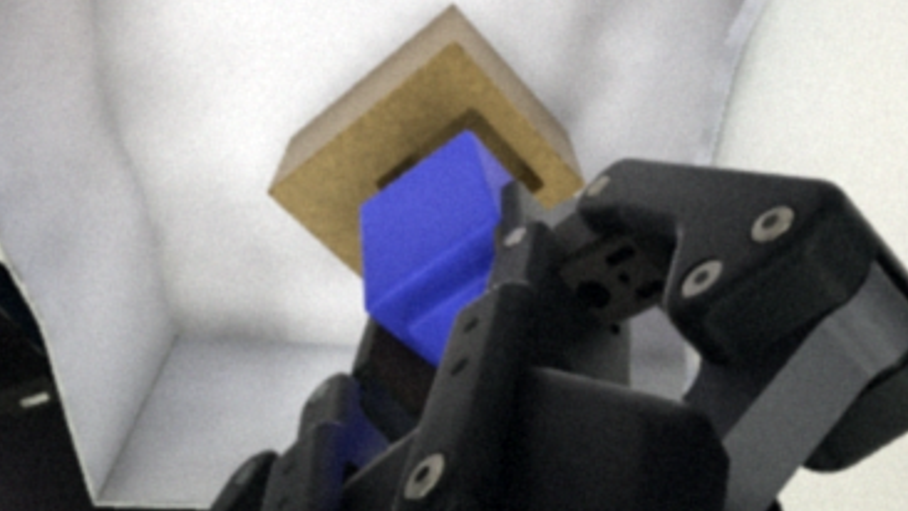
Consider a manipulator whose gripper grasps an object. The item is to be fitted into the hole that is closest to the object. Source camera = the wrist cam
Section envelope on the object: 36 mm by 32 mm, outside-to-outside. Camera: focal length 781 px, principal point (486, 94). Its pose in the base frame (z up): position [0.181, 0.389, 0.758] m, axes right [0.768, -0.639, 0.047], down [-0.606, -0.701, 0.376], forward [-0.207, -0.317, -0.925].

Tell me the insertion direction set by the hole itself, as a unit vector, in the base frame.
[0.00, 0.00, -1.00]
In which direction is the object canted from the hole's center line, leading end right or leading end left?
left
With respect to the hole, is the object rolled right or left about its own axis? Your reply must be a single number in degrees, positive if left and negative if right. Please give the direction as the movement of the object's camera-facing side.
-4
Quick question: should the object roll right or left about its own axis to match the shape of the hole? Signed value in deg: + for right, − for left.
-4
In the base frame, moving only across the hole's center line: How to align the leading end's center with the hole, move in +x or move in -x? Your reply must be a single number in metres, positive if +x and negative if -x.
0.001
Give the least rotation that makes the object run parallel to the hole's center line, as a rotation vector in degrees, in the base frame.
[-9, -2, 0]
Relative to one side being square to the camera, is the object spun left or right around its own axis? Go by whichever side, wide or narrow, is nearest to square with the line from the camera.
left
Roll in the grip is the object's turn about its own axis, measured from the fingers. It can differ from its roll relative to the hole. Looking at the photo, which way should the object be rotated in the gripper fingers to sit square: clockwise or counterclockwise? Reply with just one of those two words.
counterclockwise
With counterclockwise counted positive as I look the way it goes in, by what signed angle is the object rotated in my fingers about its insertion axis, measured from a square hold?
-4°
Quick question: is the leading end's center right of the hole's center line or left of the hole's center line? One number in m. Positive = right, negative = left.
-0.003
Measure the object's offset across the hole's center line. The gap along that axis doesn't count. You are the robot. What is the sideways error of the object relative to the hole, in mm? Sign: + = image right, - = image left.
-3 mm
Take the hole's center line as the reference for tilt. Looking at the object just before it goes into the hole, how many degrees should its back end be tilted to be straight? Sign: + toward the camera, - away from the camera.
+5°
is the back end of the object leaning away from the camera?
yes
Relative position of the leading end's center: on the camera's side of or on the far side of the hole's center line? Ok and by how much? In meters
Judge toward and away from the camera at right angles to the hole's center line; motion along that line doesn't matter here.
camera's side, 0.003 m
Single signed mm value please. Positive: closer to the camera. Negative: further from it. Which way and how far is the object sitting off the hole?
3
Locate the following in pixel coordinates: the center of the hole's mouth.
(460, 184)
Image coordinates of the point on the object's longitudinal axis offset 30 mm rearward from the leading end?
(465, 279)
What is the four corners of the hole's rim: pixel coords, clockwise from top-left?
(372, 183), (472, 104), (546, 184), (448, 257)
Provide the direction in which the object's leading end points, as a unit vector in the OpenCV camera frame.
[-0.17, -0.45, 0.88]
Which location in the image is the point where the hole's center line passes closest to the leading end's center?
(461, 212)
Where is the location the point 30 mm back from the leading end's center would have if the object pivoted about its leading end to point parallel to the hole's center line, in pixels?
(448, 270)
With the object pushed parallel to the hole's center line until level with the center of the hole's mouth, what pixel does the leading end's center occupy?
(448, 176)
